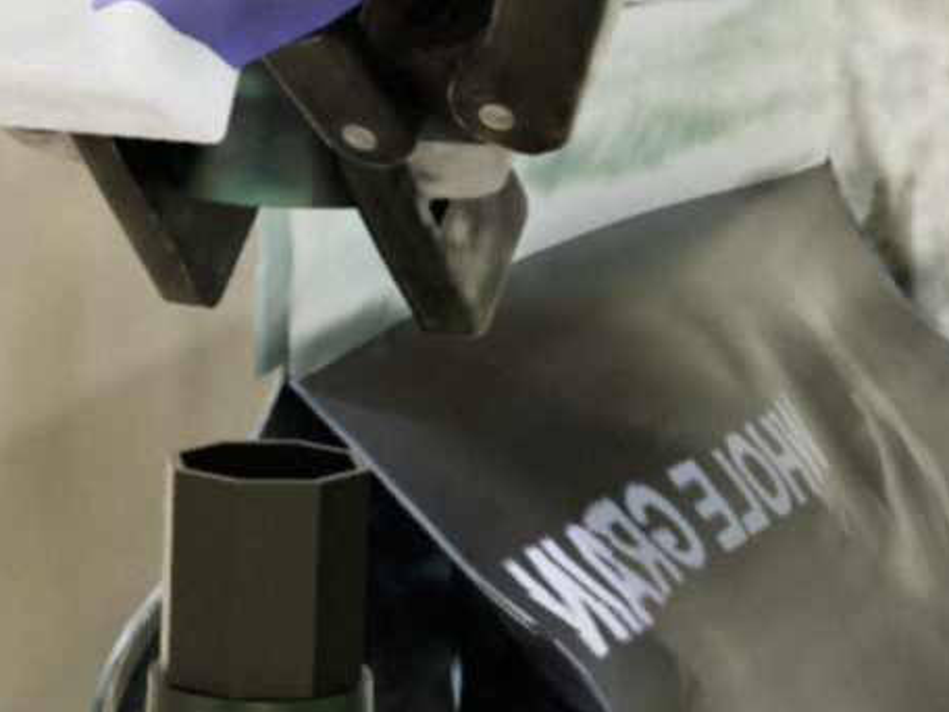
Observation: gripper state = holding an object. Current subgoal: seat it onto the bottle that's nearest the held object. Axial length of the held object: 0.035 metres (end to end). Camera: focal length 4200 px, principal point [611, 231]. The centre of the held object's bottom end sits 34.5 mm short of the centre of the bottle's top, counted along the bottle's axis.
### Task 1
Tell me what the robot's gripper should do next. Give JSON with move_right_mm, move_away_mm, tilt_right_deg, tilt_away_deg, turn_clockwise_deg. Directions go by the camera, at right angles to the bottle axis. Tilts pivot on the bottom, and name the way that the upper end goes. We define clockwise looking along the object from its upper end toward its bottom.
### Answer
{"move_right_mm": -2.7, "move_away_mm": 6.2, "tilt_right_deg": 1, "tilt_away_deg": 0, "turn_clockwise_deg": 0}
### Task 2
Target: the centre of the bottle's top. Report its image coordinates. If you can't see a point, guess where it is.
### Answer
[268, 460]
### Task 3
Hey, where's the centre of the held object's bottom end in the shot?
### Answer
[300, 188]
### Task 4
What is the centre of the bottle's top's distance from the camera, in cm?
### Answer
51.2 cm
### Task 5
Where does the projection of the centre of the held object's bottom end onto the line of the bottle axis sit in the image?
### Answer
[277, 179]
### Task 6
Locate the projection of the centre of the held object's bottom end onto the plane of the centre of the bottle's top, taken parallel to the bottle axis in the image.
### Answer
[290, 472]
